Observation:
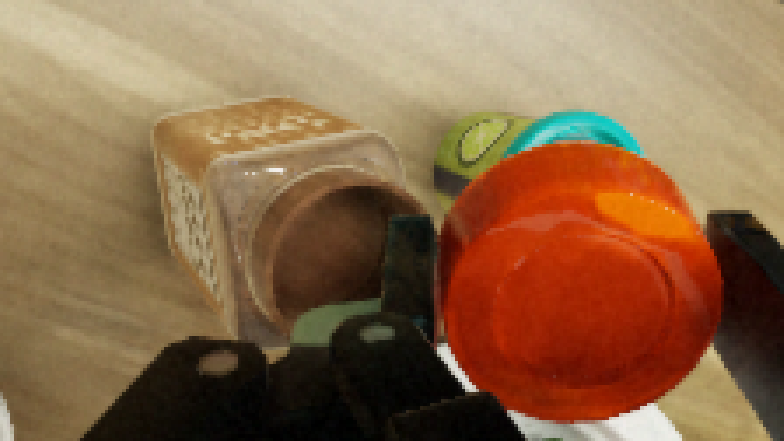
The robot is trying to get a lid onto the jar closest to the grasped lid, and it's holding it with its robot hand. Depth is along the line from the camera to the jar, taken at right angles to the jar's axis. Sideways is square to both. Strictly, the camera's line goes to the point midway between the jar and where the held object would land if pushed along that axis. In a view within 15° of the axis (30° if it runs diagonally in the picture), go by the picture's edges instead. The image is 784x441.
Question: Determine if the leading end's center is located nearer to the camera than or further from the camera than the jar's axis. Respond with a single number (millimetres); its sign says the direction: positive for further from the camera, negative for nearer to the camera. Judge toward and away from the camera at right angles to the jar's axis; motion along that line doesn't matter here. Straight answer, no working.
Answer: 12.3
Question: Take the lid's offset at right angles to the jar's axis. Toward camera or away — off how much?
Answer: 12.3 mm away from the camera.
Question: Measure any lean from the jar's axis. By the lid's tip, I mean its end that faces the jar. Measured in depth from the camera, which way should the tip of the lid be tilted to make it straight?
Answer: Toward the camera
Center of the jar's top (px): [355, 270]
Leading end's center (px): [567, 260]
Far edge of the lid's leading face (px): [661, 328]
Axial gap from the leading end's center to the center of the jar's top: 41.6 mm
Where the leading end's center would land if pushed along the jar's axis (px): [455, 207]
